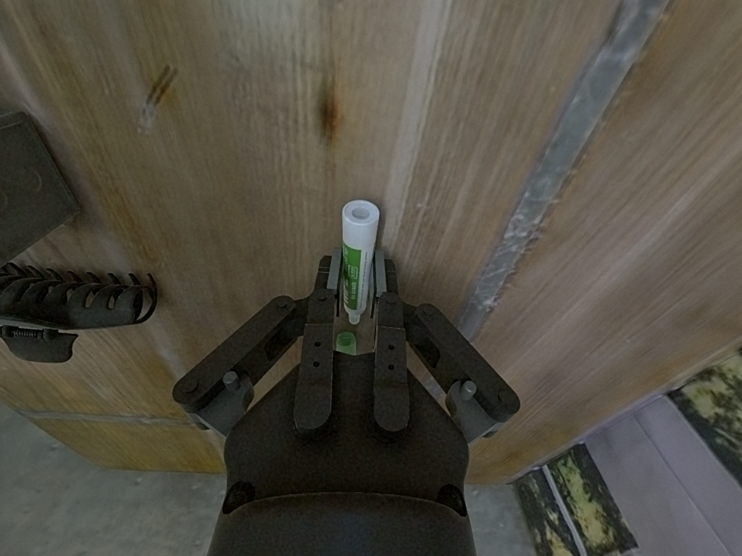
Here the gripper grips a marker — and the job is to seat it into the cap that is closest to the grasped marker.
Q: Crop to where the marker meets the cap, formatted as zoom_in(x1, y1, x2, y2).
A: zoom_in(310, 280, 410, 380)
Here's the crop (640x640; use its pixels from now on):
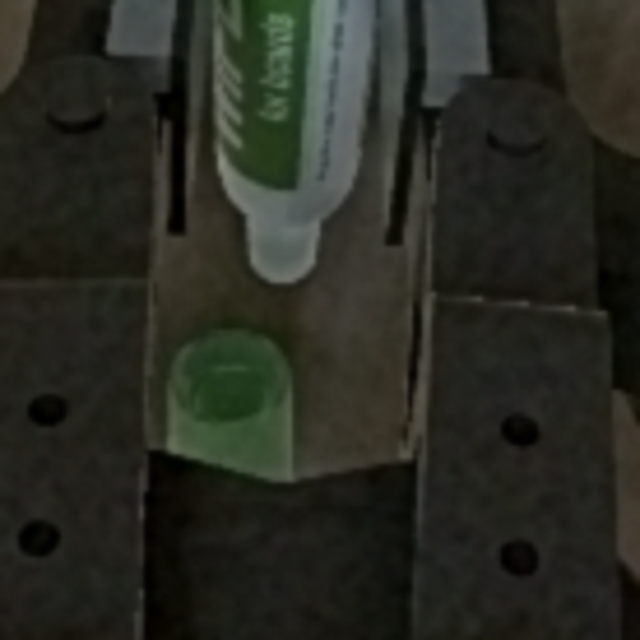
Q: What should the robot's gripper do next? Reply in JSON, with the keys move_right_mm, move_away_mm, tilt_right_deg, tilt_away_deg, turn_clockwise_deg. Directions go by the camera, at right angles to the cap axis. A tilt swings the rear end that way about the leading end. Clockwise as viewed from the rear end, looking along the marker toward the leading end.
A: {"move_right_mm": -5.4, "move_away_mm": -4.4, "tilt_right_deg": -1, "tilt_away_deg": 11, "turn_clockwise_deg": 0}
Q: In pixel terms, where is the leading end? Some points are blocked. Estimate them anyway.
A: (273, 282)
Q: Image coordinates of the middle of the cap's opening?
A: (230, 376)
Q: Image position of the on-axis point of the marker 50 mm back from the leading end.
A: (285, 58)
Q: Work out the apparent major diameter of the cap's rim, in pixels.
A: 105 px
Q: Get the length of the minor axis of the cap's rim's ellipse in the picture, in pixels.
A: 86 px
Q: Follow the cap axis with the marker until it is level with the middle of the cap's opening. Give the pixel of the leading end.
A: (271, 348)
